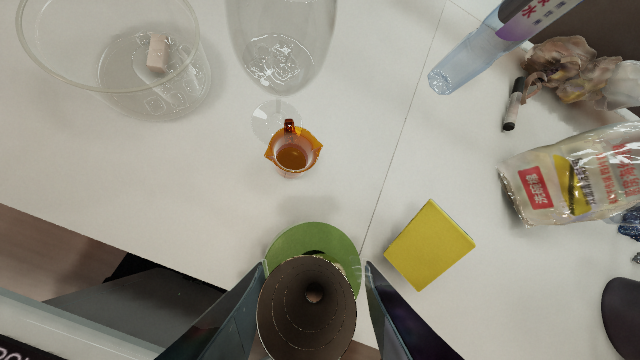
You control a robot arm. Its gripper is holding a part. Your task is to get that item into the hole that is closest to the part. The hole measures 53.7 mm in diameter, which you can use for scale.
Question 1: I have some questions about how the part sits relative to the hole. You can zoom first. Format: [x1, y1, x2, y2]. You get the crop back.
[220, 100, 480, 360]
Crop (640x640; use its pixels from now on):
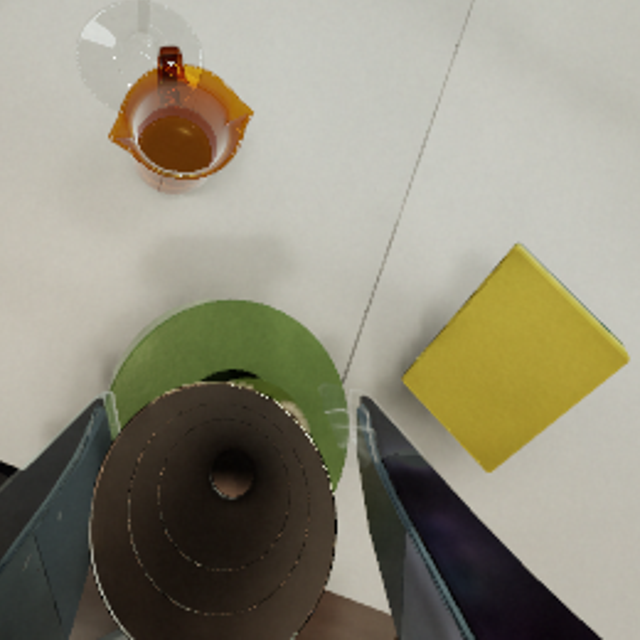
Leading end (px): [248, 445]
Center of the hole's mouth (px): [231, 429]
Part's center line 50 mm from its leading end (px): [239, 461]
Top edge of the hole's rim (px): [231, 369]
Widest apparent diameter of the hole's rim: 125 px
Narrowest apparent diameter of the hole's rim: 111 px
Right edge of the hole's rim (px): [286, 426]
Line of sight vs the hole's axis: 18 degrees
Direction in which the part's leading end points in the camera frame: [0.06, 0.37, 0.93]
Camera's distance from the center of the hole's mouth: 25.4 cm
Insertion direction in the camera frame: [-0.23, 0.19, 0.96]
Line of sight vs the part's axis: 6 degrees
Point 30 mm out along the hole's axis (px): [245, 449]
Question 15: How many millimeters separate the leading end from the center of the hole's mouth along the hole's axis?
Hard to tell from this far: probably 22 to 48 mm. A closer look would settle it.
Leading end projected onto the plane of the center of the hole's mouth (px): [233, 427]
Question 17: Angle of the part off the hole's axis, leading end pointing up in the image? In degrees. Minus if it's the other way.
-11
